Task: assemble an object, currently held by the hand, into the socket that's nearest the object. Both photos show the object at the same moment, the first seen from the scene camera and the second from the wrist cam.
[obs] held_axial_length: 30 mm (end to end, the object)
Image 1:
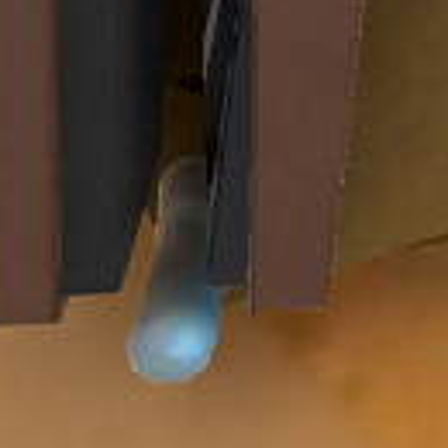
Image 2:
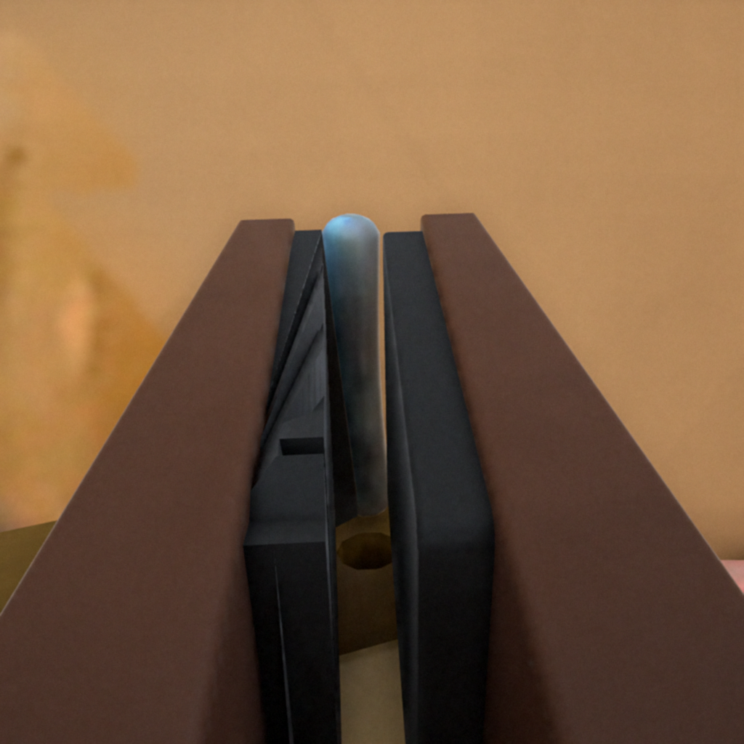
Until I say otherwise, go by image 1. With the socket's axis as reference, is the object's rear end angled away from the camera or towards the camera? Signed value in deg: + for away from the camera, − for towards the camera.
-4

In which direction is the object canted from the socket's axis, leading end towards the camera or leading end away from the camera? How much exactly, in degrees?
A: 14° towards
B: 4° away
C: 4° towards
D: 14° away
B

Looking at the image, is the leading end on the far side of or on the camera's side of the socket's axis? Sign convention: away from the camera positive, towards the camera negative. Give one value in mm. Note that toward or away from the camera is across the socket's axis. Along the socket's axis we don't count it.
5

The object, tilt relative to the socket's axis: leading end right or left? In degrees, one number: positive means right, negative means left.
0
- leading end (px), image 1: (195, 179)
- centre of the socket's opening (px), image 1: (197, 110)
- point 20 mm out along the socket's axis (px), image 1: (175, 226)
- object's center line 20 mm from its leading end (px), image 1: (179, 285)
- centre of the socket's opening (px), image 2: (368, 550)
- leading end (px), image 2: (368, 509)
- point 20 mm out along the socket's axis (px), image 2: (361, 357)
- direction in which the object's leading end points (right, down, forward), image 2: [0.05, 0.86, 0.50]
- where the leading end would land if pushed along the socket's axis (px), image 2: (368, 518)
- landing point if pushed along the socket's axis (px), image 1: (196, 173)

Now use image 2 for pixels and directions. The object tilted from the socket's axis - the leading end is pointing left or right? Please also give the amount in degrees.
1° right

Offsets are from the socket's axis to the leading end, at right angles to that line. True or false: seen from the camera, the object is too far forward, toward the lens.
False

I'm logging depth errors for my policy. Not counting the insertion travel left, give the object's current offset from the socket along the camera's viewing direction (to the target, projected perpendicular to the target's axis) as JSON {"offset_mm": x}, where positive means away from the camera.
{"offset_mm": 5}

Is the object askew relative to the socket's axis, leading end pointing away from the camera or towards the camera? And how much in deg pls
4° away

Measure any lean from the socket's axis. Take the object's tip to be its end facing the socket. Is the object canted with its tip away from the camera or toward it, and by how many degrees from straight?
Tip away from the camera, 4°
